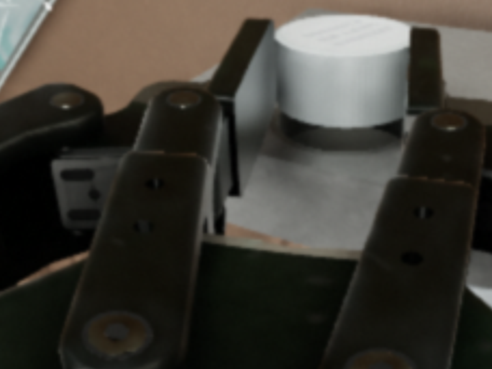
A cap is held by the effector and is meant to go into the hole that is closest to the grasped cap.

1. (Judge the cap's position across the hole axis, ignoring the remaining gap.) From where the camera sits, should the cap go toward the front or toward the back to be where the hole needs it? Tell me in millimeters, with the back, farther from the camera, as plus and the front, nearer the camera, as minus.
+8.5 mm

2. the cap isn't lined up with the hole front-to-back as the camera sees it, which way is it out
forward, toward the camera

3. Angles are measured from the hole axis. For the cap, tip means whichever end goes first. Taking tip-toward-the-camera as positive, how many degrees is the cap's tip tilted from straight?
4 degrees

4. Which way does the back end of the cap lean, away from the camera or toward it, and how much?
Away from the camera, 4 degrees.

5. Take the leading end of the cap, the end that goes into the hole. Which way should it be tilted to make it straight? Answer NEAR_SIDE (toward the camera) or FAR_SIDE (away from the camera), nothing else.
FAR_SIDE
